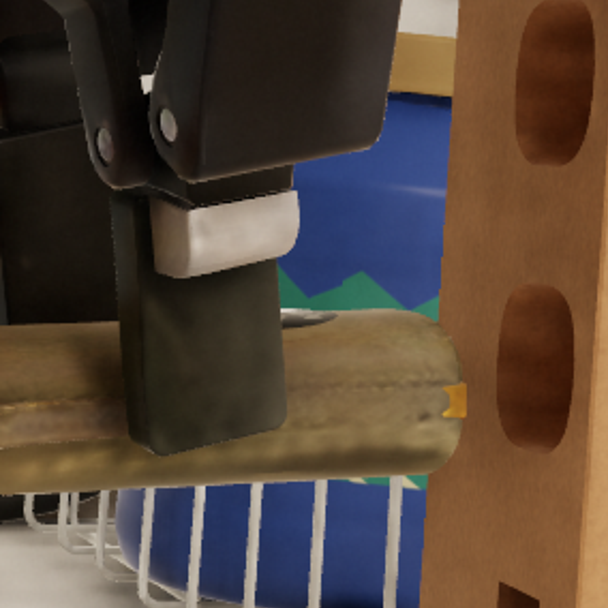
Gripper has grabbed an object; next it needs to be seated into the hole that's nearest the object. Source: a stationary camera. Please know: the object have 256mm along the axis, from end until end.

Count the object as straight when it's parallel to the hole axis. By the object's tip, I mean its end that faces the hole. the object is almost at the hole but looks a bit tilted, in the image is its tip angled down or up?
its tip is angled up.

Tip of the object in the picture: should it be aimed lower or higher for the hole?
lower

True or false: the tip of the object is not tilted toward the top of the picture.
False

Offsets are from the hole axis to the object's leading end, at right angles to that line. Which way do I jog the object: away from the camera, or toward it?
toward

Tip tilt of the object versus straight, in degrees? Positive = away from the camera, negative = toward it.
+15°

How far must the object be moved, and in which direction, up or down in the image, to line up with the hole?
4.5 mm up

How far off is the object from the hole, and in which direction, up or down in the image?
4.5 mm down

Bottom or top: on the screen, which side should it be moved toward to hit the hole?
top
